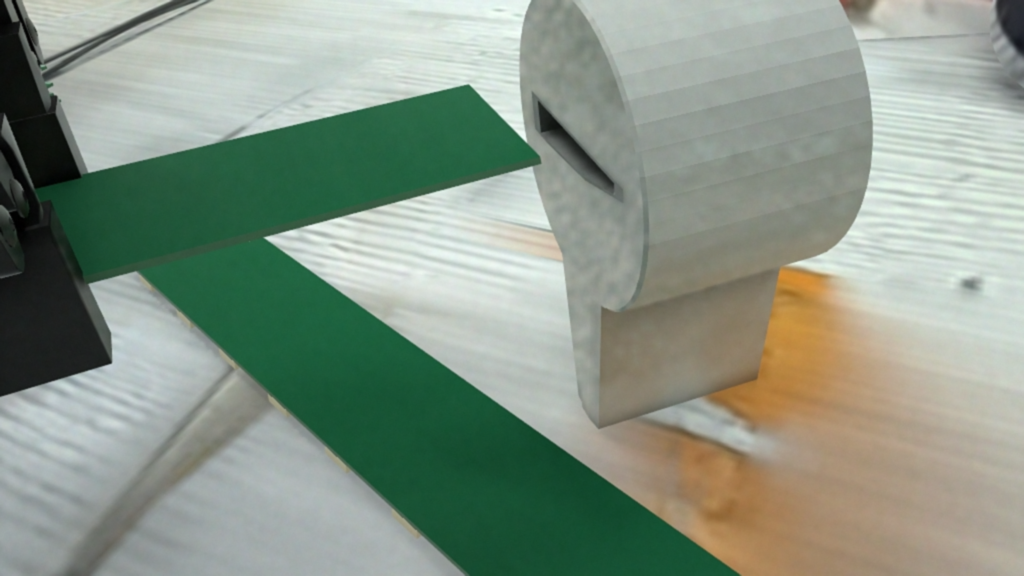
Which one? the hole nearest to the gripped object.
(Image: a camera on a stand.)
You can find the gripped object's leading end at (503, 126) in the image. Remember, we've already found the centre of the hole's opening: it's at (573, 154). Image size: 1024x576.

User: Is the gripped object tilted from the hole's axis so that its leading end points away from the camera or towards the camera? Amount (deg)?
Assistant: Away, 3°
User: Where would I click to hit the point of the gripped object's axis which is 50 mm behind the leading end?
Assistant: (186, 205)
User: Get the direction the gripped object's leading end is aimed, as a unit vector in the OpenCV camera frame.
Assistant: [0.92, -0.28, 0.26]
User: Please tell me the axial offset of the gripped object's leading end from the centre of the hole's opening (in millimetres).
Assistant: 10 mm
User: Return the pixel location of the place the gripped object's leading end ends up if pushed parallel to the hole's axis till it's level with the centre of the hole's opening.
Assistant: (563, 112)
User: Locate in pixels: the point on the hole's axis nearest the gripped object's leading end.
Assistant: (513, 169)
